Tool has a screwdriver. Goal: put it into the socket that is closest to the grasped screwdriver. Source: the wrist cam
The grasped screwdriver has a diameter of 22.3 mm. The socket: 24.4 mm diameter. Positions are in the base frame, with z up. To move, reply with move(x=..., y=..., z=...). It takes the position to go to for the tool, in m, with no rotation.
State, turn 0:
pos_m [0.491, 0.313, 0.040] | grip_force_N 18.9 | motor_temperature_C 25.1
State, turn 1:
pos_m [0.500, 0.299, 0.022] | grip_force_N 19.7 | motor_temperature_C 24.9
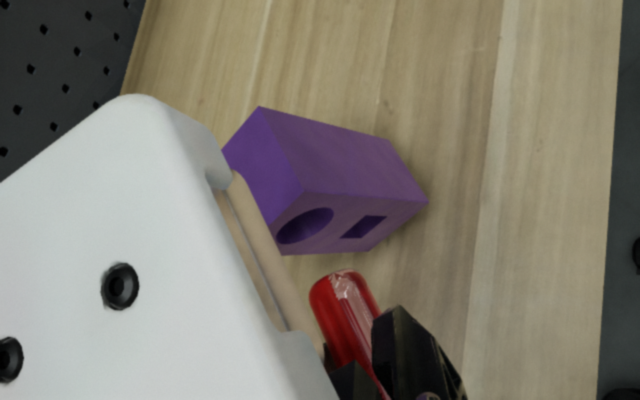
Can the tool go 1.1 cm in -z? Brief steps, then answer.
Now at [0.500, 0.299, 0.022]
Move by [0.000, 0.000, -0.011]
x: 0.500 + 0.000 = 0.500
y: 0.299 + 0.000 = 0.299
z: 0.022 - 0.011 = 0.011
Final answer: move(x=0.500, y=0.299, z=0.011)
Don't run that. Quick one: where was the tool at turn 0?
[0.491, 0.313, 0.040]
